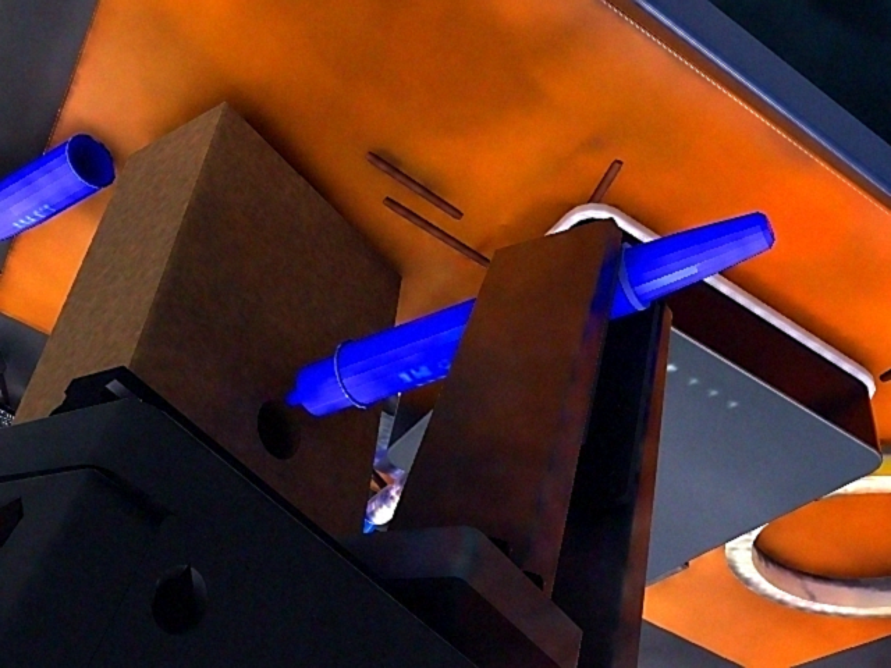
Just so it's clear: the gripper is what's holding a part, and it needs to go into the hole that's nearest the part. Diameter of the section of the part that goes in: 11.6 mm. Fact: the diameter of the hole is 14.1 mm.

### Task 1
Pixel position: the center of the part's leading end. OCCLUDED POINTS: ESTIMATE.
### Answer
(287, 400)
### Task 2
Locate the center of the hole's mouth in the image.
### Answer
(279, 428)
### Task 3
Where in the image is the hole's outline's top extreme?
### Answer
(270, 398)
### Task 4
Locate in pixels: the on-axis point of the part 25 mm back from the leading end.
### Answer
(374, 369)
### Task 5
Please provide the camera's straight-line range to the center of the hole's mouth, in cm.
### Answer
20.6 cm
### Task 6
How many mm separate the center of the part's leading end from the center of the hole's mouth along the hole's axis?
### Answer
2.0 mm
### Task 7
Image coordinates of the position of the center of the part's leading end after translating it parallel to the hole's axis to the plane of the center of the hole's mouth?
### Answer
(280, 402)
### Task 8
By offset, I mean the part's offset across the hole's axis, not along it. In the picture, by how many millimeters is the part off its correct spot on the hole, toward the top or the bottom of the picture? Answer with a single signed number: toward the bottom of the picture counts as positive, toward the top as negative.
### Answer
-5.7 mm
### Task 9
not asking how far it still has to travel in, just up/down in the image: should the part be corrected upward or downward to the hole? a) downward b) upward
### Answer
a
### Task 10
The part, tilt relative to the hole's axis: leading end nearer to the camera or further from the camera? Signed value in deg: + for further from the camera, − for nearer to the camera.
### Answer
-1
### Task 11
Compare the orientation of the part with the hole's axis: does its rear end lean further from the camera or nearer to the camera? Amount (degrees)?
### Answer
1° further
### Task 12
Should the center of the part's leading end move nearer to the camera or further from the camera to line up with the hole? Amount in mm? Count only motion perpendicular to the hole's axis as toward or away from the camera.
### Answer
3.0 mm nearer
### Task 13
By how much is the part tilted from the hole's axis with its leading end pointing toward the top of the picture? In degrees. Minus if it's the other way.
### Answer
-1
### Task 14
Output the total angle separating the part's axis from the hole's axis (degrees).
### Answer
2
